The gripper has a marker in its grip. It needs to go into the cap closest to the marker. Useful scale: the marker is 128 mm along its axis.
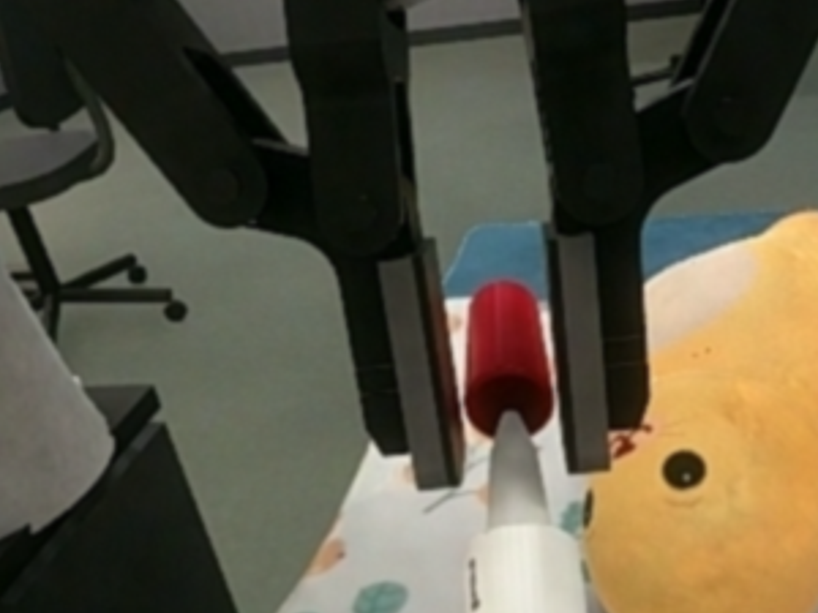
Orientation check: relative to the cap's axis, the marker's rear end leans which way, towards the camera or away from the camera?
Away
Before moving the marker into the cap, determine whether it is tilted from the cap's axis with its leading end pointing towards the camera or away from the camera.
Towards
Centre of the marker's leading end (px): (510, 415)
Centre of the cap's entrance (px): (509, 407)
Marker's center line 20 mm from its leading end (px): (518, 516)
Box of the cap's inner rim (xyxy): [470, 374, 548, 439]
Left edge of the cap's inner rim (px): (470, 410)
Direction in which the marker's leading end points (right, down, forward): [-0.03, -0.79, 0.61]
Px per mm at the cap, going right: 5.7
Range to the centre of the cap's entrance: 15.7 cm
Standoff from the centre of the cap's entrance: 3.0 mm
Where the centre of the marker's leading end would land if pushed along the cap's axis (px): (509, 405)
